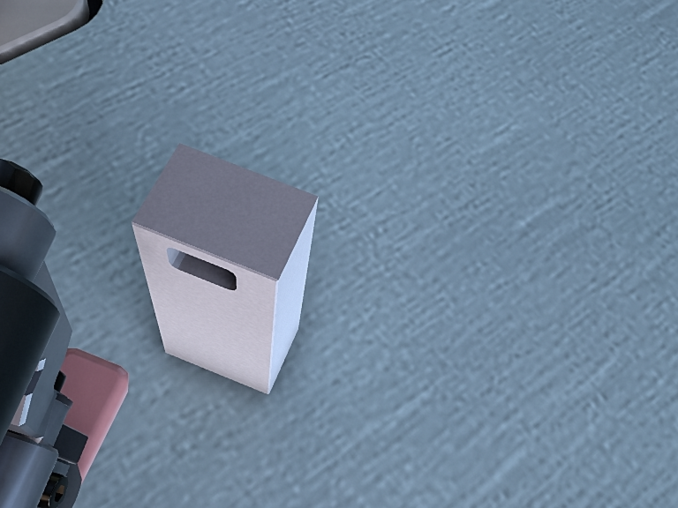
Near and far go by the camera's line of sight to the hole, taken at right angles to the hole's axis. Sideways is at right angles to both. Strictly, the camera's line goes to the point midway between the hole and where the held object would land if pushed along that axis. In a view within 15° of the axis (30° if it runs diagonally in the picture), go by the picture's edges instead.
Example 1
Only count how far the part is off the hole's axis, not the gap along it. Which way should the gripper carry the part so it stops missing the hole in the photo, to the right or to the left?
It should carry it to the right.

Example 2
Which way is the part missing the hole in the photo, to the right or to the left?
It's missing it to the left.

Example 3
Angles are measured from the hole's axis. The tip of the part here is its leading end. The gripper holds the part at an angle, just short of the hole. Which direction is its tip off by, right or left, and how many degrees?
Left, 2 degrees

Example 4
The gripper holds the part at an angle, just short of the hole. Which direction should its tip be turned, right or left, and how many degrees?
Right, 2 degrees

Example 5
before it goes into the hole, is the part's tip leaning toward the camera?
no

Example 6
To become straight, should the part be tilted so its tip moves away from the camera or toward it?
It should be tilted so its tip moves toward the camera.

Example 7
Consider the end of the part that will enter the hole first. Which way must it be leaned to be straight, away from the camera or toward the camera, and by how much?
Toward the camera, 5°

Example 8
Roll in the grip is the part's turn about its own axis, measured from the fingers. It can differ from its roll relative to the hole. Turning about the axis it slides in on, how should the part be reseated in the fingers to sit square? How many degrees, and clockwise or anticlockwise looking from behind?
14 degrees anticlockwise

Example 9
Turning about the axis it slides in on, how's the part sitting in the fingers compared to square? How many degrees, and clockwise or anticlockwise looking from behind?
14 degrees clockwise

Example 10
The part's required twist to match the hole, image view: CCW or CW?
CCW

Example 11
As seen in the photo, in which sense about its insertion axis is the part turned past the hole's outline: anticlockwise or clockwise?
clockwise

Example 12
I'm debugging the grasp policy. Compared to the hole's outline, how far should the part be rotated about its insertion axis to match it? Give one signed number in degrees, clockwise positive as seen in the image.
-7°
